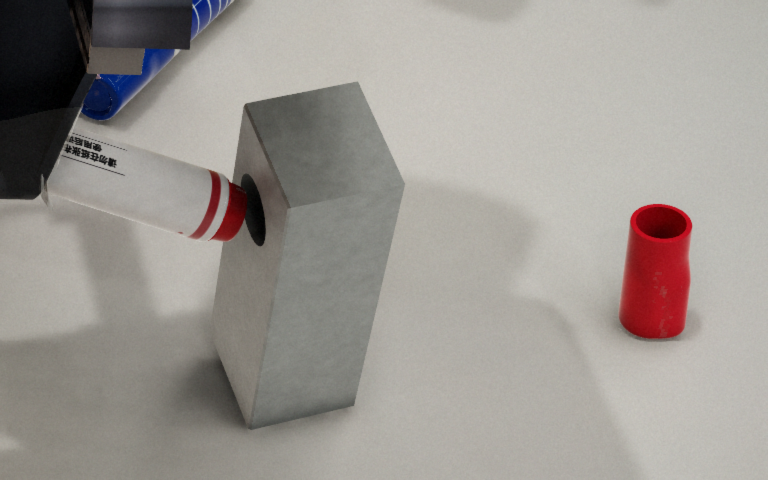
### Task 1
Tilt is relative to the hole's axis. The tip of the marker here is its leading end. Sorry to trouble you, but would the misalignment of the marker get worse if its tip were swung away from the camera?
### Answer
Yes
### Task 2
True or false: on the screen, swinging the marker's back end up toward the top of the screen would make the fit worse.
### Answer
True
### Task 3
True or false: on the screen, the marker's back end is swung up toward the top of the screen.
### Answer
True
